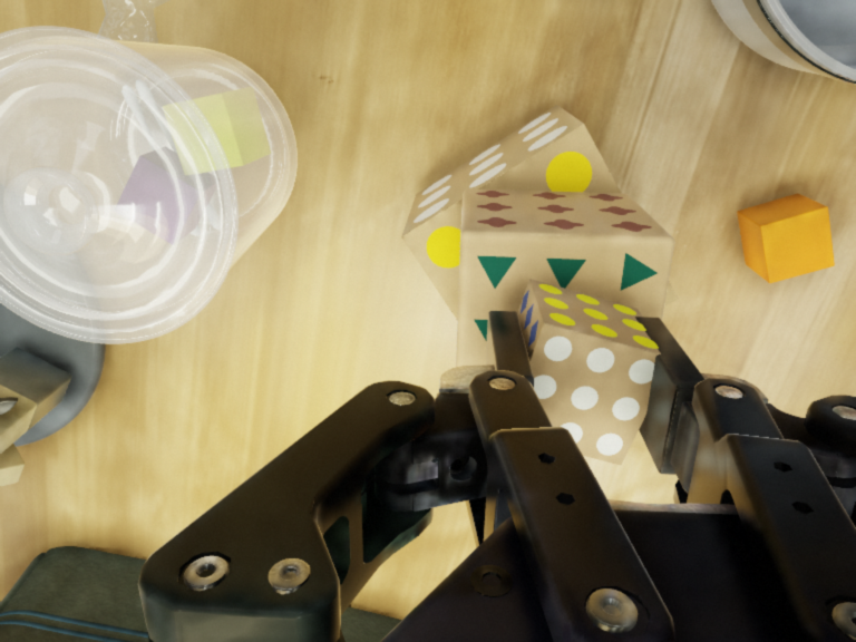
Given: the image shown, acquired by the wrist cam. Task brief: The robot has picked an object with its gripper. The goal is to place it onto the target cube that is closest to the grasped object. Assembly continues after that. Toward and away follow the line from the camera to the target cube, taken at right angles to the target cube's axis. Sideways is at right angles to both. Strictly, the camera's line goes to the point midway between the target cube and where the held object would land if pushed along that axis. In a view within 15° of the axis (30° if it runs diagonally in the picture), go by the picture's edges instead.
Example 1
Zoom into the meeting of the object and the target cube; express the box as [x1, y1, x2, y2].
[440, 70, 840, 470]
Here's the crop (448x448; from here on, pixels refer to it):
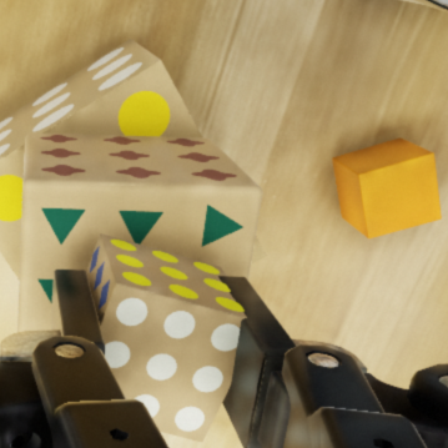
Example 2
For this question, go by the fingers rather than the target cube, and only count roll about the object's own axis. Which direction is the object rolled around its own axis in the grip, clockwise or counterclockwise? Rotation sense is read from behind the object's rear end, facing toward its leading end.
Clockwise
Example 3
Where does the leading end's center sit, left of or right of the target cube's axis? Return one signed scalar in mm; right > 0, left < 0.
0.5
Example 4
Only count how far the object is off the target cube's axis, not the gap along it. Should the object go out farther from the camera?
No
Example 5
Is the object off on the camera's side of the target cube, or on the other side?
the other side
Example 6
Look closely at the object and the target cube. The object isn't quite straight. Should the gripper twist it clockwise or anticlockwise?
anticlockwise
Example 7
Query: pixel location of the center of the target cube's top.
(132, 293)
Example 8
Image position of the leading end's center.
(138, 305)
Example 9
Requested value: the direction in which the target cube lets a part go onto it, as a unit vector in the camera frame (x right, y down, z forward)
[0.06, -0.39, 0.92]
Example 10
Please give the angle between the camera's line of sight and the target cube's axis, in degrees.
25
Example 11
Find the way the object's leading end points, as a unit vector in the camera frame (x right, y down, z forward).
[0.04, -0.38, 0.92]
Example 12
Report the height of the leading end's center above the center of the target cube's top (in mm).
1.9
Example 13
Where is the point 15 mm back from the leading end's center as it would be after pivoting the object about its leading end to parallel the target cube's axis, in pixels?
(147, 334)
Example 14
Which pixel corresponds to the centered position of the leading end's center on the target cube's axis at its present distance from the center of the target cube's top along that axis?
(133, 297)
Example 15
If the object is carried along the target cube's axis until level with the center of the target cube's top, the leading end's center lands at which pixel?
(137, 302)
